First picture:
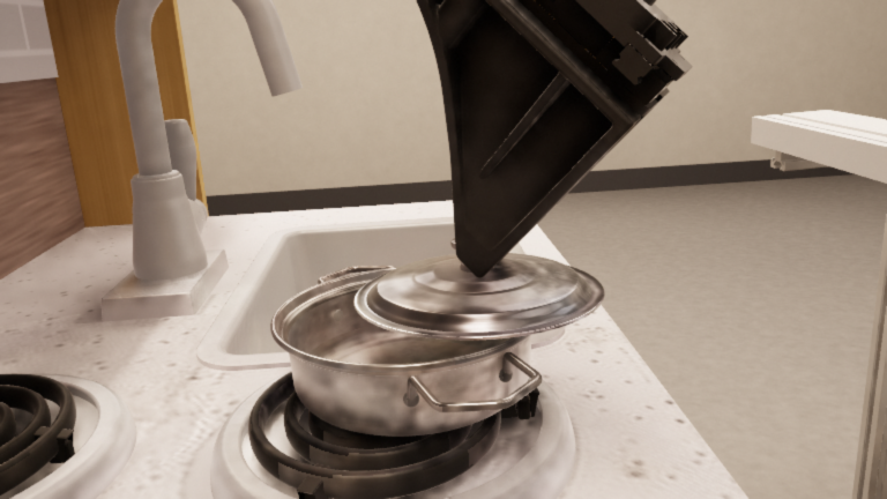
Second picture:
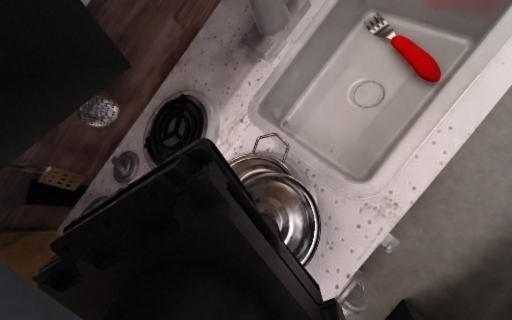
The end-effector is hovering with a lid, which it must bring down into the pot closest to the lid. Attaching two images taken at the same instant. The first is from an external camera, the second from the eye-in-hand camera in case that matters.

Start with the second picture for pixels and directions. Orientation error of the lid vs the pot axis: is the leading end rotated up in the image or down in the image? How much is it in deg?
1° down
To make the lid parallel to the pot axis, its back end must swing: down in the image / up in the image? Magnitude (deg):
1° down
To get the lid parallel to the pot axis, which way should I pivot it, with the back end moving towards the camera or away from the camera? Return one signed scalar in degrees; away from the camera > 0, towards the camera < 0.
1
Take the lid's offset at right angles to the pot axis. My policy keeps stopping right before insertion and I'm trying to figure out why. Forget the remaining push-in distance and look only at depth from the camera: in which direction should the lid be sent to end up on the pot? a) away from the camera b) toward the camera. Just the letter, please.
a
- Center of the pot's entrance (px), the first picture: (408, 307)
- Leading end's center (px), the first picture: (478, 293)
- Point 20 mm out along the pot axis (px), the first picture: (405, 255)
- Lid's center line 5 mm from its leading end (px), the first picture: (477, 280)
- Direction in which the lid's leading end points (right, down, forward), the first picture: [0.05, 0.96, 0.26]
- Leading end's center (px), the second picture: (267, 222)
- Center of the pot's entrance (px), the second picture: (248, 204)
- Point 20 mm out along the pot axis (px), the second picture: (238, 202)
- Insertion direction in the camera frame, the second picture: [0.41, 0.24, 0.88]
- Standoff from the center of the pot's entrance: 3.2 mm
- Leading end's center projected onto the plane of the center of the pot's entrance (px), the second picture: (268, 222)
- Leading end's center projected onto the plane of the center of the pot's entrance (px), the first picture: (478, 301)
